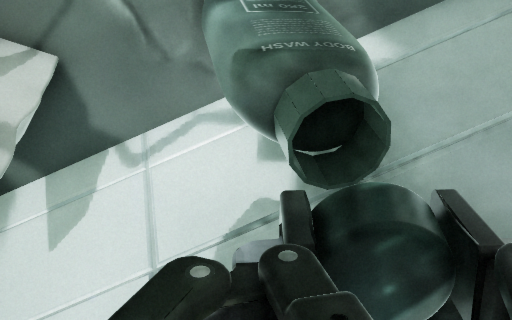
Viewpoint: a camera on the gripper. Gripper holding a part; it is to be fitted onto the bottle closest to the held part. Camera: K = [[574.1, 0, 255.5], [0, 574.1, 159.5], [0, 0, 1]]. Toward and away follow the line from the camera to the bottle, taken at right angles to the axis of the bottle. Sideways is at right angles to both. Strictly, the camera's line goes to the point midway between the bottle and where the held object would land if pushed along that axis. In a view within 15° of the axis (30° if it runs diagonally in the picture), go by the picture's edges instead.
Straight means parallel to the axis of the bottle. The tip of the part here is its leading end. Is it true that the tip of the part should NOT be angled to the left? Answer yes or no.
no

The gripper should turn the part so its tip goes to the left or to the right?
So the tip goes to the left.

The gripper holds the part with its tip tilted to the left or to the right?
The tip is tilted to the right.

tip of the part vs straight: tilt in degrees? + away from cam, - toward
+8°

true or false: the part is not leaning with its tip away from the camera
false

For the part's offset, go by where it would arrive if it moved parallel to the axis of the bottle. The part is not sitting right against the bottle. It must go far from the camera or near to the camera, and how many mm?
Near to the camera, by 16.5 mm.
